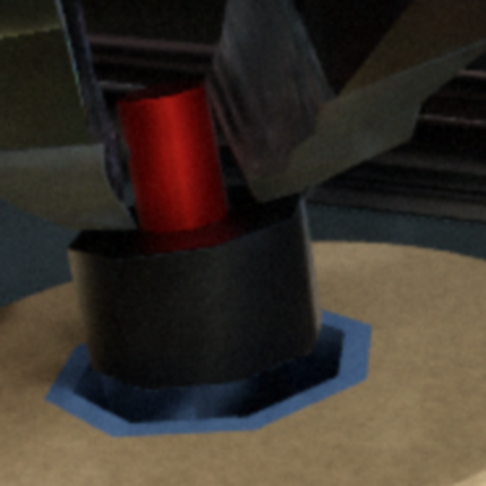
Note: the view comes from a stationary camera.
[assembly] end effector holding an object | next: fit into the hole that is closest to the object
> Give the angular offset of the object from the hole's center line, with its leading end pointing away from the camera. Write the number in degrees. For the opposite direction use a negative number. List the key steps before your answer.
If it were straight, the object would be seen about 68° from end-on
It's seen about 70° from end-on
Its tail end leans 70 - 68 = 2° away from the camera, so its leading end points toward the camera
So: -2
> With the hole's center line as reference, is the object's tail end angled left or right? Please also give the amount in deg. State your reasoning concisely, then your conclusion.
Leading end at (208, 344)
20 mm back along its center line: (175, 167)
If it were straight, that would be at (179, 168)
The difference has a component of 3.5 px left
At about 9.61 px/mm, that's 3.5 / 9.61 = 0.4 mm
Its tail end leans asin(0.4 / 20) = 1° that way, so its leading end points right
So: left, 1 degree
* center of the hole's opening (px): (208, 361)
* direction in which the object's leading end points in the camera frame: [0.21, 0.95, 0.23]
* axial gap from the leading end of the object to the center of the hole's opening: 1.3 mm
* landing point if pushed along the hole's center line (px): (210, 355)
